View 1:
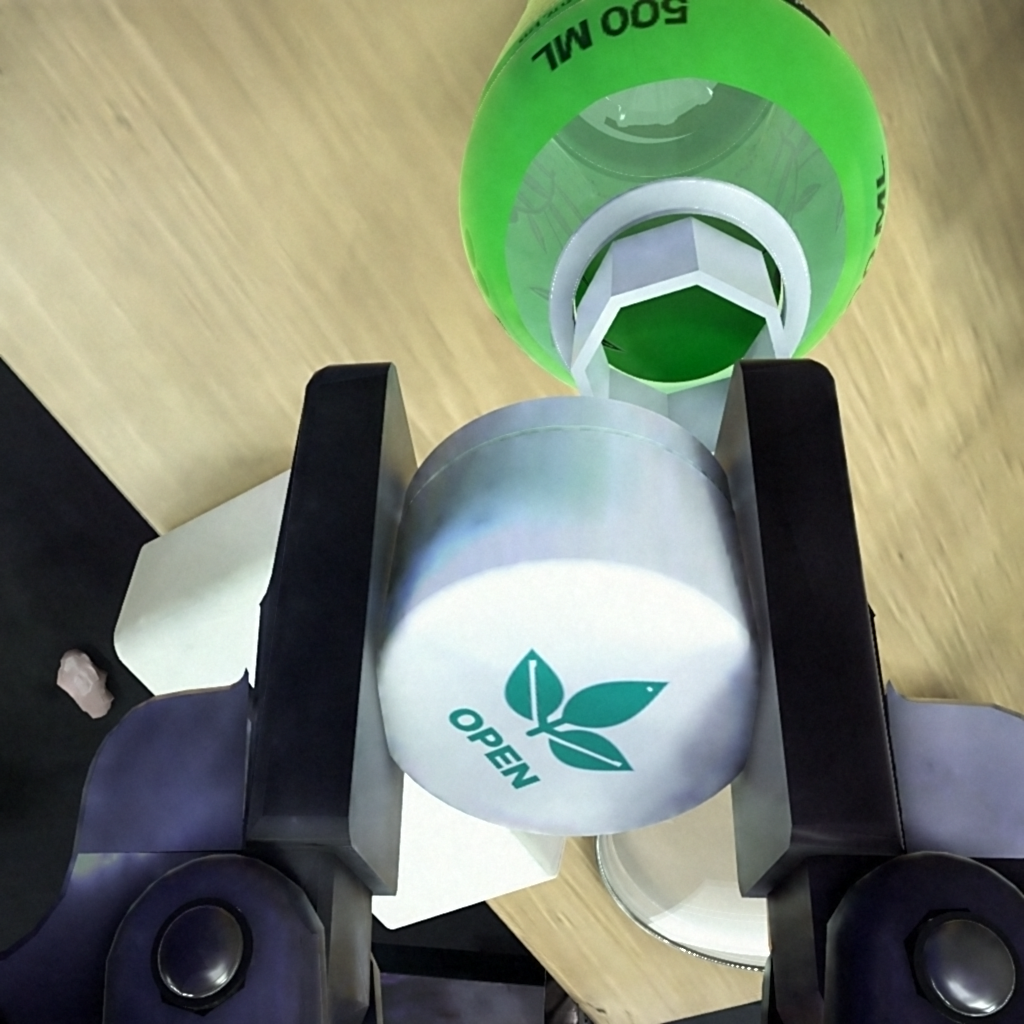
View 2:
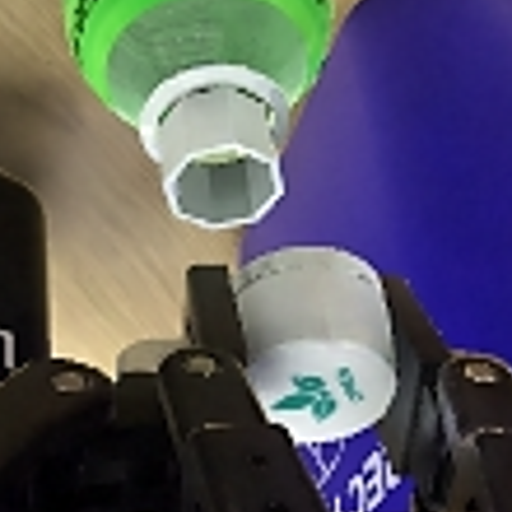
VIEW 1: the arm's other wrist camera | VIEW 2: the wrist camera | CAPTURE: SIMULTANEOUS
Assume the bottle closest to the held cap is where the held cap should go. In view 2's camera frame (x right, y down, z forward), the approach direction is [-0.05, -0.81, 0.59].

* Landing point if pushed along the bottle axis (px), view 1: [581, 384]
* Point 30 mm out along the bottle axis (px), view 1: [698, 534]
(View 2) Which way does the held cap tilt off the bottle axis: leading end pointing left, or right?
Right
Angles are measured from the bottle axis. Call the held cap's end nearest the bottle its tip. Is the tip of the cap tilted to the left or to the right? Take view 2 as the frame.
The tip is tilted to the right.
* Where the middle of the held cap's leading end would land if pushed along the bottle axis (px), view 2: [279, 186]
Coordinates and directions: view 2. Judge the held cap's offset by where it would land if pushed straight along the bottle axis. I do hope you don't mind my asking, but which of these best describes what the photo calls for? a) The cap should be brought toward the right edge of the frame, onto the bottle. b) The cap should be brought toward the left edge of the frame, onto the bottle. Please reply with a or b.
b
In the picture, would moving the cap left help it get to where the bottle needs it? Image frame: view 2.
Yes
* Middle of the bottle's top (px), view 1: [683, 377]
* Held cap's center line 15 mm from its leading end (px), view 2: [309, 369]
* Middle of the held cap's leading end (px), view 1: [568, 537]
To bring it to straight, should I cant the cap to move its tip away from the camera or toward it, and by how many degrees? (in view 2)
Tip toward the camera, 5°
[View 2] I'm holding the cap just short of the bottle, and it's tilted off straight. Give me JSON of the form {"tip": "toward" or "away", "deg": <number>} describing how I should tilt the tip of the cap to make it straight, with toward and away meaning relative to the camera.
{"tip": "toward", "deg": 5}
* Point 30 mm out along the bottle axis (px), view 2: [239, 309]
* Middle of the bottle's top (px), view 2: [223, 188]
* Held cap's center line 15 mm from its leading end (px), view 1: [569, 662]
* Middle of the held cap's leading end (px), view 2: [300, 303]
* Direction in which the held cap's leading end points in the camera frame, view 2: [0.00, -0.76, 0.65]
